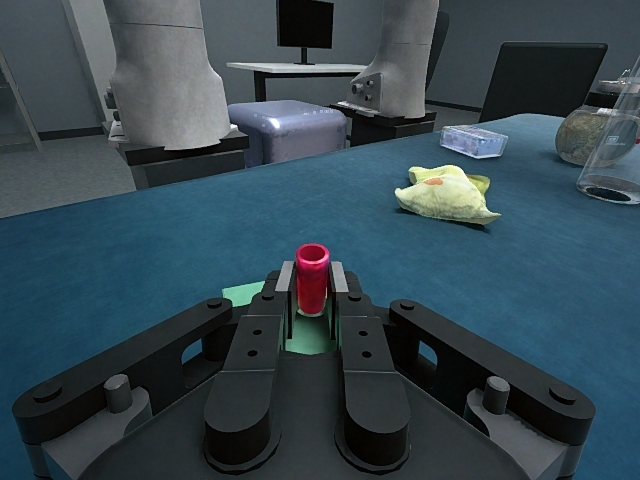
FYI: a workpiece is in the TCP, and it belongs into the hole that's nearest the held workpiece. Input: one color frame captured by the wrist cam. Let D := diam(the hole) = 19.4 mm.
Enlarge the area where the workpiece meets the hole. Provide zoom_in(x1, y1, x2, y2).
zoom_in(250, 260, 360, 370)
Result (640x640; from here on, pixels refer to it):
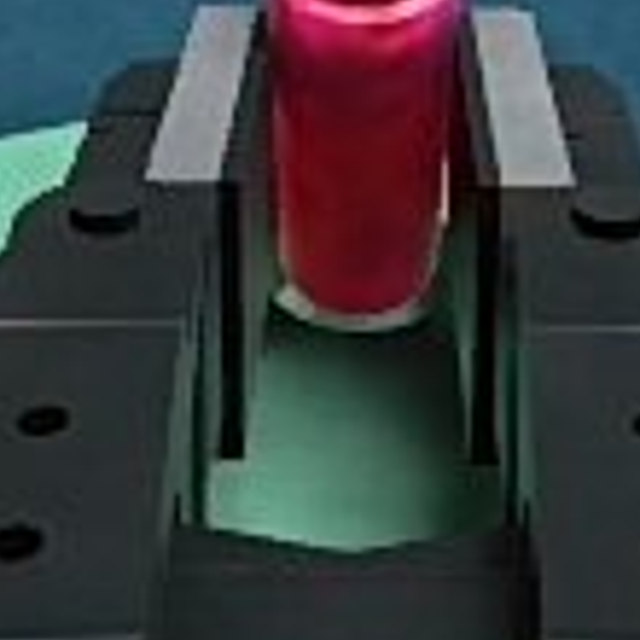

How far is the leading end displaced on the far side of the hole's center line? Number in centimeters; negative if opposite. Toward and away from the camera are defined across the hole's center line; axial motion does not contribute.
-0.28

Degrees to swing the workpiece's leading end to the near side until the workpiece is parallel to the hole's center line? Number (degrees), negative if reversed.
4

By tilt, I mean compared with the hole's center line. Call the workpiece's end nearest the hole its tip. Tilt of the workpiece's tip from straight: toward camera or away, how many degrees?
Away, 4°

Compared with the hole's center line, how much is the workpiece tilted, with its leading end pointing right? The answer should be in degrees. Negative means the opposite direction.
1

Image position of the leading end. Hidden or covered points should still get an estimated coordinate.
(359, 261)

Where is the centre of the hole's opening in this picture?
(358, 256)

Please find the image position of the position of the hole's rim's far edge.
(361, 187)

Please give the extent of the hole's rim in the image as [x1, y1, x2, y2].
[256, 187, 460, 331]

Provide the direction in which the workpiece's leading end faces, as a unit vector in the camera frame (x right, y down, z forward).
[-0.02, 0.82, 0.58]

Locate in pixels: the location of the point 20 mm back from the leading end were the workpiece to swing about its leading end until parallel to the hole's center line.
(365, 92)

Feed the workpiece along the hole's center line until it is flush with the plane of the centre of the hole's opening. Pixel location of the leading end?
(359, 277)

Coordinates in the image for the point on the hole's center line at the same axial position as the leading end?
(359, 240)
